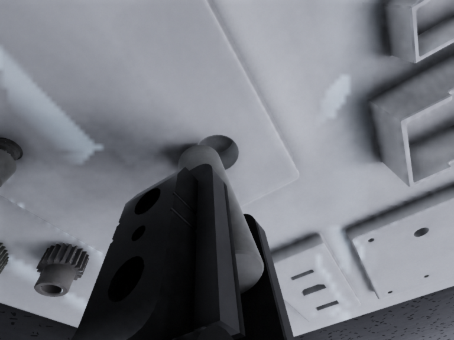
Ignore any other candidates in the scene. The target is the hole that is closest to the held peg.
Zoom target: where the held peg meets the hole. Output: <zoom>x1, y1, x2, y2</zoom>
<zoom>140, 90, 270, 220</zoom>
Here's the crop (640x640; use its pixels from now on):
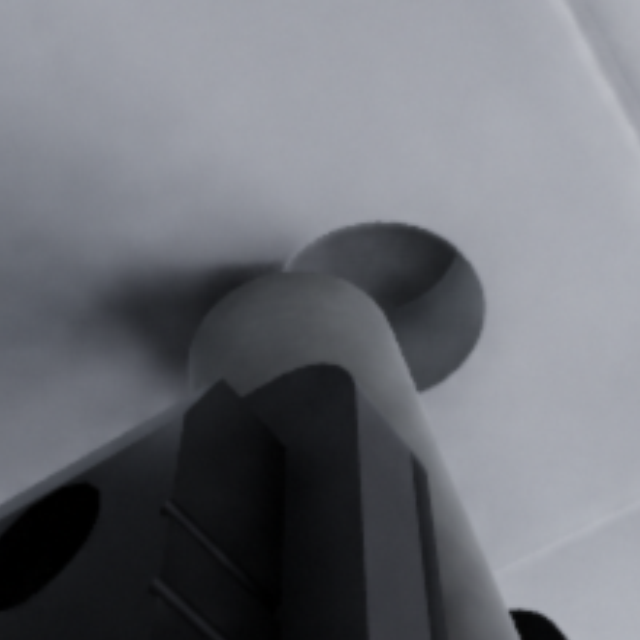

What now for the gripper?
Tilt the held peg's rear end 7.0° left and 5.2° to the far side, pivoting on its leading end. Shift the held peg 6.9 mm right and 2.2 mm to the near side. Then guide it straight in.
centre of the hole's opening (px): (377, 317)
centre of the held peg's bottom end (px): (293, 361)
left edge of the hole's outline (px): (269, 324)
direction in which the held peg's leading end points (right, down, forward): [-0.22, -0.52, 0.83]
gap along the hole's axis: 2.1 mm
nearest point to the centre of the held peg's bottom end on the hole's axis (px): (379, 332)
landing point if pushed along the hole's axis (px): (292, 346)
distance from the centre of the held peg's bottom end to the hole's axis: 7.2 mm
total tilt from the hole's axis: 8.7°
